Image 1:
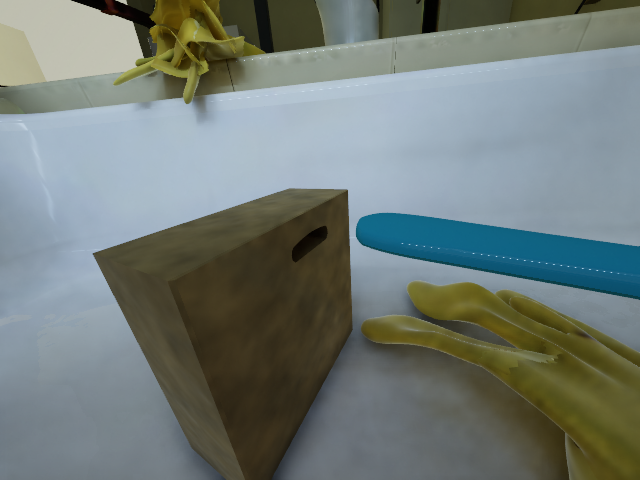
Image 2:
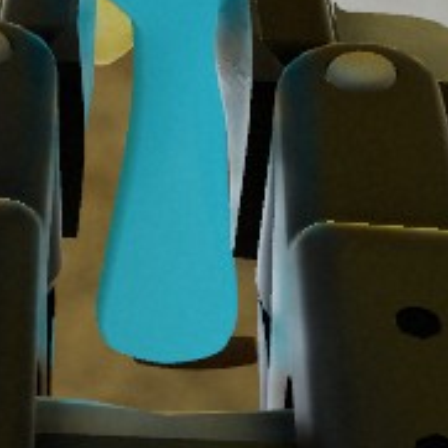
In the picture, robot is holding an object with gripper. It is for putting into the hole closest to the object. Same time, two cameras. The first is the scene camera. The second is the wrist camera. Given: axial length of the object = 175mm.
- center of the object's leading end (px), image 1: (360, 223)
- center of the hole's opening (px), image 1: (311, 240)
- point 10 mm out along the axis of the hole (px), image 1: (337, 244)
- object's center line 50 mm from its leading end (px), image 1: (588, 258)
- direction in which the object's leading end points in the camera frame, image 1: [-0.79, -0.17, 0.58]
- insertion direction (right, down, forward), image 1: [-0.87, -0.12, 0.47]
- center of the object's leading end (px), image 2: (163, 351)
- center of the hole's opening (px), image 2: (195, 352)
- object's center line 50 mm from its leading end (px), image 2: (170, 217)
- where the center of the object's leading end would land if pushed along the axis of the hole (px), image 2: (174, 387)
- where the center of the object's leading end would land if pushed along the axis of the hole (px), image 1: (315, 219)
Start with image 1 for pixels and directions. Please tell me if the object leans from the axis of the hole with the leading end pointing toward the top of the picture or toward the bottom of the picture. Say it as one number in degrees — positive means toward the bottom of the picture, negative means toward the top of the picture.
-3
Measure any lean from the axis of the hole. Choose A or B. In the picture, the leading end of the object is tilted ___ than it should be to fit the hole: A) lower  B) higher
B
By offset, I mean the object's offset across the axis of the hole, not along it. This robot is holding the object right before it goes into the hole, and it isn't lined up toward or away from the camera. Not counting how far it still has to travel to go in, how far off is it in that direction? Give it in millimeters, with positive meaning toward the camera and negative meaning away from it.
-1 mm
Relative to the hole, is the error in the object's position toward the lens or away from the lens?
Away from the lens
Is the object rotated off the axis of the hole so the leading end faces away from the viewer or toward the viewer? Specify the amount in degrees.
away, 8°
